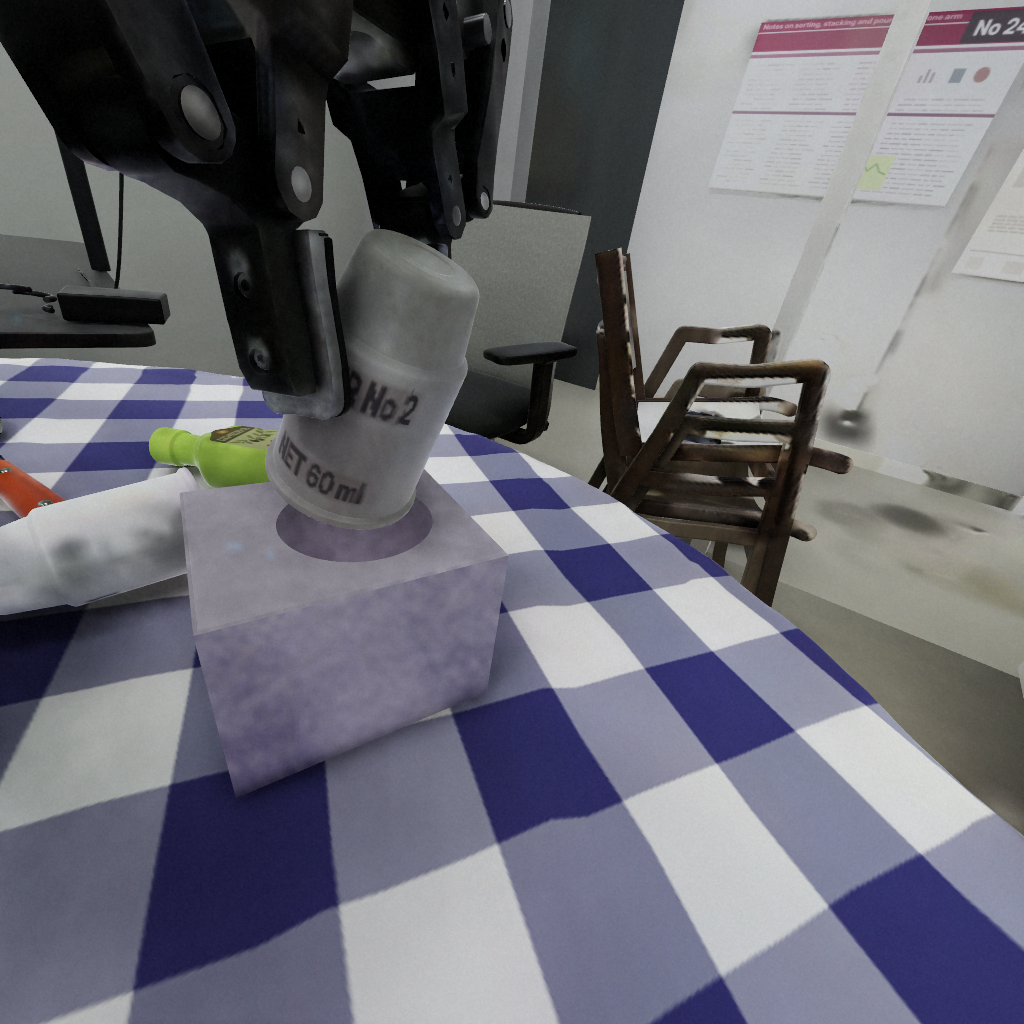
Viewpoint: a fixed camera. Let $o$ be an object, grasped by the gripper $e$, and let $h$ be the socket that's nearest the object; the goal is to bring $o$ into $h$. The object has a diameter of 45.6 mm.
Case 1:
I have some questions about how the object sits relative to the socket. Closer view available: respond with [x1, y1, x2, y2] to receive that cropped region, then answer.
[90, 100, 610, 620]
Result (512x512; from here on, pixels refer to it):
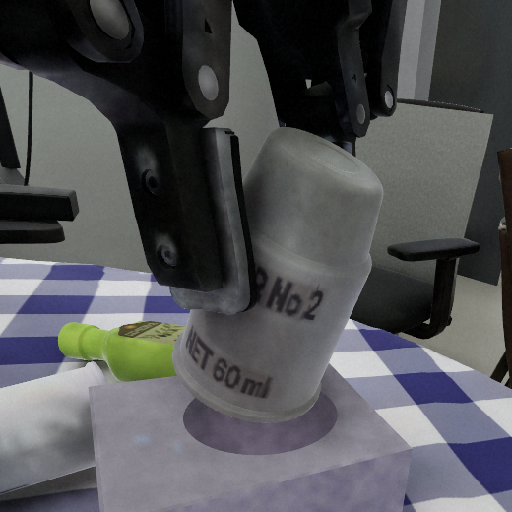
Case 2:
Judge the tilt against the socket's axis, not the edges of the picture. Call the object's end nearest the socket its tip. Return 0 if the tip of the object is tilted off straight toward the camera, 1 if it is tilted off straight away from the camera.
1
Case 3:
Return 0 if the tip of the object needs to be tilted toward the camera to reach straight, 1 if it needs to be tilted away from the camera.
0
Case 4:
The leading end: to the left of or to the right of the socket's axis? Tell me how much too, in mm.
left, 4 mm
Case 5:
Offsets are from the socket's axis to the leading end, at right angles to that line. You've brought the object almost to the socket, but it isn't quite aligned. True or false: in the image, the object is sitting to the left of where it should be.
True
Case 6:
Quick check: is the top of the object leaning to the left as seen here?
No.
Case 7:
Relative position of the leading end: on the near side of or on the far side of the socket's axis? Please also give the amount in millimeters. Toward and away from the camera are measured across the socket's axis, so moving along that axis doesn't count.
far side, 6 mm
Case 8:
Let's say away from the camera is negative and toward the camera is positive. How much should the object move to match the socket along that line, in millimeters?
+6 mm
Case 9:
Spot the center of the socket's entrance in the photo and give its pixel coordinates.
(263, 411)
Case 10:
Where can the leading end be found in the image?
(251, 369)
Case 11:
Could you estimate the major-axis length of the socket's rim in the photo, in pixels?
153 px
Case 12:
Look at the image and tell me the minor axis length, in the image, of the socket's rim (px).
76 px
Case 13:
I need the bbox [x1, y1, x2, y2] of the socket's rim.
[183, 378, 336, 454]
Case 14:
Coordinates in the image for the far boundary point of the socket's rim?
(262, 378)
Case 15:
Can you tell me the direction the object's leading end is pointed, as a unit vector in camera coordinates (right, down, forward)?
[-0.47, 0.67, 0.57]
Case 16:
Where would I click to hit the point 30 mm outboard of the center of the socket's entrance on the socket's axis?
(261, 325)
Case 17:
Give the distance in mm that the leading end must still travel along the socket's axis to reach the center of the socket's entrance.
13 mm
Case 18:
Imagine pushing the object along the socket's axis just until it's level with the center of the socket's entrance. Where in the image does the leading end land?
(252, 403)
